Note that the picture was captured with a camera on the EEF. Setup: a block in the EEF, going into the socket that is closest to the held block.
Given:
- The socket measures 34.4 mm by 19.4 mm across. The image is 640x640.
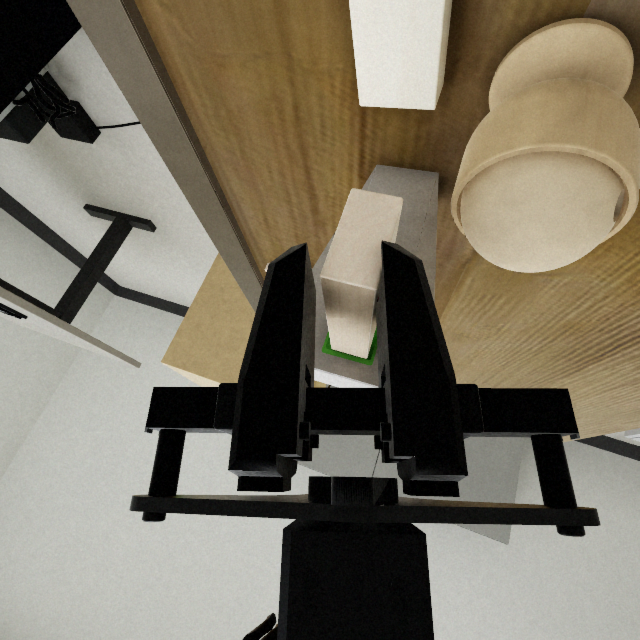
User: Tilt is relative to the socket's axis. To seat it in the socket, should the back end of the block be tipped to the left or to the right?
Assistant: left
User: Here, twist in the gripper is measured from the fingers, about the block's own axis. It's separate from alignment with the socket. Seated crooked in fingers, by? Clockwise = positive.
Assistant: +17°
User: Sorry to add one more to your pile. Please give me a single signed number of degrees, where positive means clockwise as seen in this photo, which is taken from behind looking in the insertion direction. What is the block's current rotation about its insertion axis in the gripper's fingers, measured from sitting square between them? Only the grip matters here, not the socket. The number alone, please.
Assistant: 17
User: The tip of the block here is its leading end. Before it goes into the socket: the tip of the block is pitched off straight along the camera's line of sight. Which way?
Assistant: Away from the lens
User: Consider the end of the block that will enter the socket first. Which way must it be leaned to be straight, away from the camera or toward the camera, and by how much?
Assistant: Toward the camera, 2°
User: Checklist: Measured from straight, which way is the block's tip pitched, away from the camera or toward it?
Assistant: The tip is pitched 2° away from the camera.
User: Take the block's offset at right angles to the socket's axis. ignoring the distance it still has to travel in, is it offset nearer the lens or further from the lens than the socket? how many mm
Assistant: nearer the lens, 2.9 mm
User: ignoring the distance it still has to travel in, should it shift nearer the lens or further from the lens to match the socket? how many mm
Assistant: further from the lens, 2.9 mm
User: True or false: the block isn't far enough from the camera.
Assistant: True
